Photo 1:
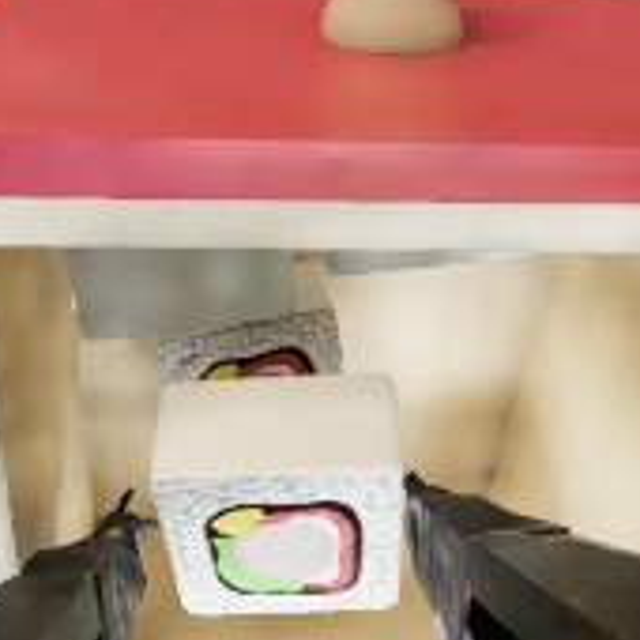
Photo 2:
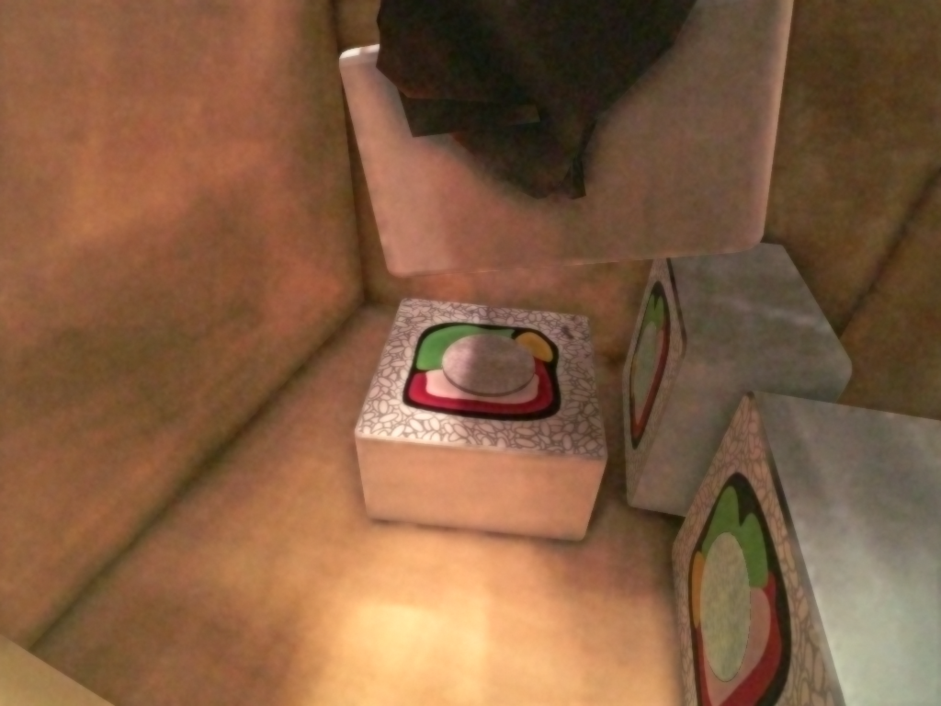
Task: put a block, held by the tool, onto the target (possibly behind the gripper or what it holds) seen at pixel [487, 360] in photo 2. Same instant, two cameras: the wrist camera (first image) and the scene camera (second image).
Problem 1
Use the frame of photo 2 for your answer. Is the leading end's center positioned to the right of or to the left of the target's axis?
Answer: Right
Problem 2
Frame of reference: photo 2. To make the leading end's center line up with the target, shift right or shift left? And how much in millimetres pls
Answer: 9.2 mm left
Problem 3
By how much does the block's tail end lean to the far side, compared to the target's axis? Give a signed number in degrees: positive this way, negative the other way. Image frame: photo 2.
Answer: +8
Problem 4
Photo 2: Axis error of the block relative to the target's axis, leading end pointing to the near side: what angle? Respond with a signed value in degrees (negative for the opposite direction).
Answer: +8
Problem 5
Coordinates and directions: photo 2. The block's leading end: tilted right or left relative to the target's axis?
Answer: Right
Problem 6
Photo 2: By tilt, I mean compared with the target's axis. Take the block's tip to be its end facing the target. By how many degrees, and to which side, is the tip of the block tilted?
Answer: 12° to the right
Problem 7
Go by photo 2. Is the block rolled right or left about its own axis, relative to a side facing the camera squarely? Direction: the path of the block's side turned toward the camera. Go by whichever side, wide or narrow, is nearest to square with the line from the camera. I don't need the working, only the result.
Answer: Left
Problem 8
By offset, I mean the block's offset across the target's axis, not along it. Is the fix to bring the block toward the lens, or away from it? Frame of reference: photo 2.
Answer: Away from the lens, 3.4 mm.
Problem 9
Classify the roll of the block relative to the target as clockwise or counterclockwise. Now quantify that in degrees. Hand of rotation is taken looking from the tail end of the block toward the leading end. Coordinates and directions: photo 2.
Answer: 6 degrees clockwise
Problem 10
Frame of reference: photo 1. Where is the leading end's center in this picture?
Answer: (283, 448)
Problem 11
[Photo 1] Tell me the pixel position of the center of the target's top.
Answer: (259, 408)
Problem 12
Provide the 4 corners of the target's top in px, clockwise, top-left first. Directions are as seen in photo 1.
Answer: (145, 351), (334, 308), (360, 458), (194, 495)
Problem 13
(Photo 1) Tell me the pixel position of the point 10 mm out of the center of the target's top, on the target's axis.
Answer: (263, 437)
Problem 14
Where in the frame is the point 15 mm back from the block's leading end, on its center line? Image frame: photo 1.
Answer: (284, 518)
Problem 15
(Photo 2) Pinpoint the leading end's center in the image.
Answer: (566, 221)
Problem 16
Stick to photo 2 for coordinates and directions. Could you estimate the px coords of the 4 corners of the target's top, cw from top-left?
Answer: (401, 294), (587, 308), (610, 454), (351, 431)
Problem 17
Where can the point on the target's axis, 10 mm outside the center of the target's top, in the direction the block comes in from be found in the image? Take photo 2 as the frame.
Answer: (491, 310)
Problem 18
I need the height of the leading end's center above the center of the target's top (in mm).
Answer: 27.3
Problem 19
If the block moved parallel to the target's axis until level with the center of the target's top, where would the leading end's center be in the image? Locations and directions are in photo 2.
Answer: (541, 380)
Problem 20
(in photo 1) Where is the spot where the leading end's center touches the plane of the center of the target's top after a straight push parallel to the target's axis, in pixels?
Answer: (269, 366)
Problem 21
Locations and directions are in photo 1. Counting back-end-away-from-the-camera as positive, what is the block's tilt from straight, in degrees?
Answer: 12 degrees
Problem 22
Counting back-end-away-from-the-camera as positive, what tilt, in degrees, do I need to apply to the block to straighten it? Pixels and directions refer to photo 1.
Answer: -12 degrees
